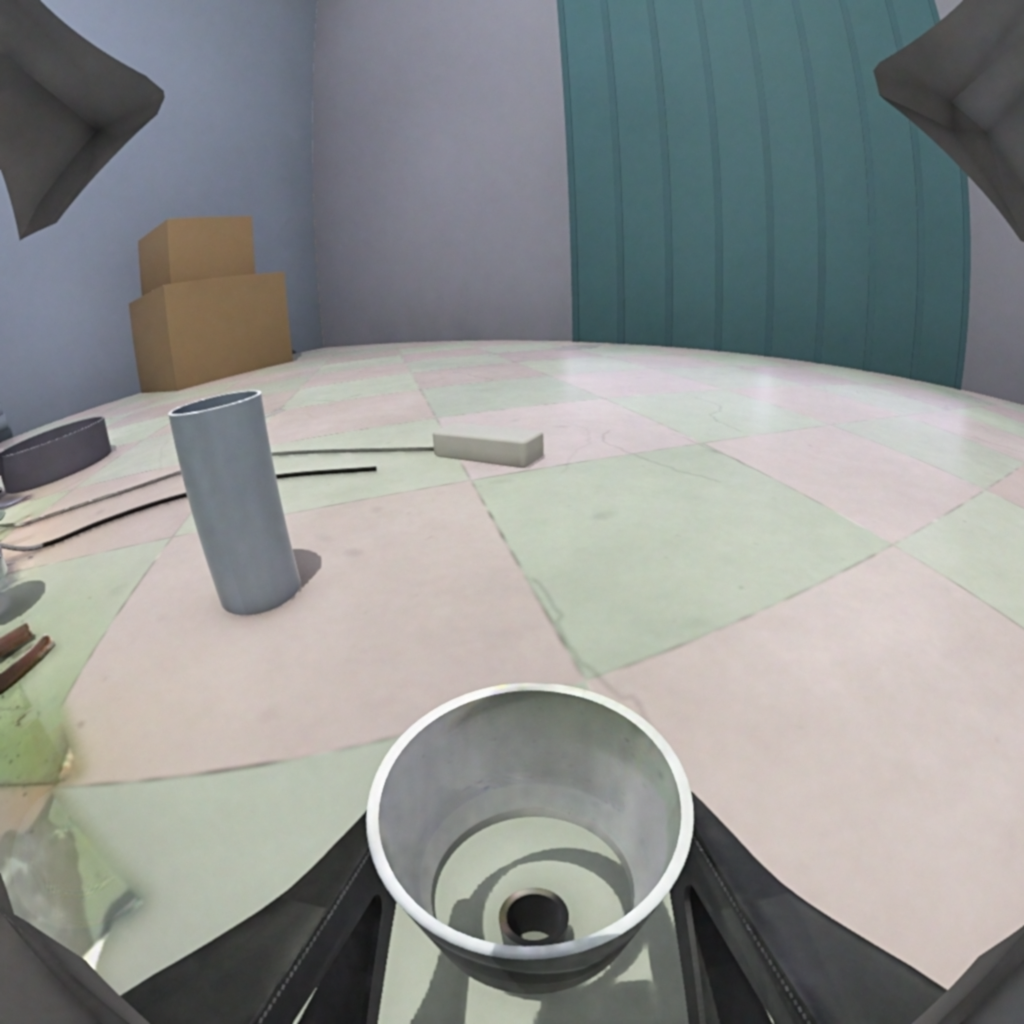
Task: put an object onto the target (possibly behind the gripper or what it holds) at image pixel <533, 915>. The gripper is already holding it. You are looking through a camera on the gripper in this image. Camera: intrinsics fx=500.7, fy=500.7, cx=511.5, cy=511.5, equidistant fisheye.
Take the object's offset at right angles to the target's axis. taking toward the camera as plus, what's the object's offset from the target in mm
-3.9 mm
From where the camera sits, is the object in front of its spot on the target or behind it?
behind
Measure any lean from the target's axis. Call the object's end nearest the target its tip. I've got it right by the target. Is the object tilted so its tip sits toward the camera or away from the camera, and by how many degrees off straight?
Tip away from the camera, 5°
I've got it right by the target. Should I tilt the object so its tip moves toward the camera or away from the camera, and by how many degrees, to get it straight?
Tip toward the camera, 5°
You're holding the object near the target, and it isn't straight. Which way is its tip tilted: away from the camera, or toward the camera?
away
